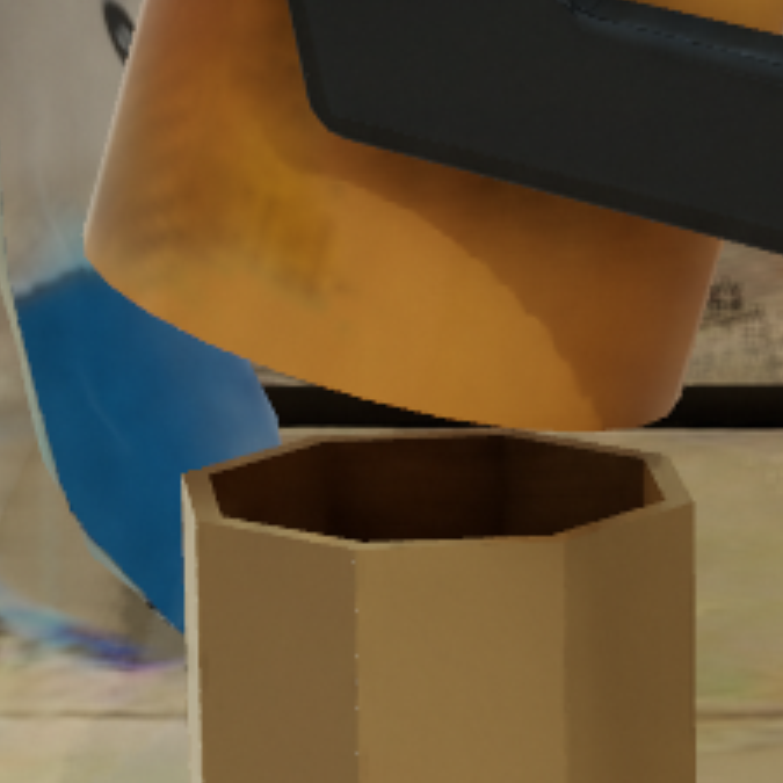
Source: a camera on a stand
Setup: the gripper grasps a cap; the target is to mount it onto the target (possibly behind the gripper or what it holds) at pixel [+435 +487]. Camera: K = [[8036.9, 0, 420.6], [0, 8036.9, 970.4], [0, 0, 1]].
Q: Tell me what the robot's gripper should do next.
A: Tilt the cap's back end 16° to the left and 4° away from the viewer, pivoting on its lower end. Move the cap 2.8 mm to the right and 8.3 mm toward the viewer. Then push it straight on.

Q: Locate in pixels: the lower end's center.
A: (381, 315)

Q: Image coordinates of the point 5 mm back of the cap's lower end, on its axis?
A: (405, 230)

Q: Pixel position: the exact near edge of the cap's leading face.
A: (376, 403)

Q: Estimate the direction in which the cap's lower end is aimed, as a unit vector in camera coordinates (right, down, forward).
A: [-0.26, 0.90, 0.34]

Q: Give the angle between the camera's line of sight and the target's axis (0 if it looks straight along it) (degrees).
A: 77°

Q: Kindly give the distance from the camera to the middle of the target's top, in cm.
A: 43.2 cm

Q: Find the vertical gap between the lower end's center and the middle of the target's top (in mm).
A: 7.6 mm

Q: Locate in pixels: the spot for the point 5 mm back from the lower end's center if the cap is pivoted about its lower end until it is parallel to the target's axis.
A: (380, 225)

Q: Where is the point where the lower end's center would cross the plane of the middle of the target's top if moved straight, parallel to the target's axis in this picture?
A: (384, 452)
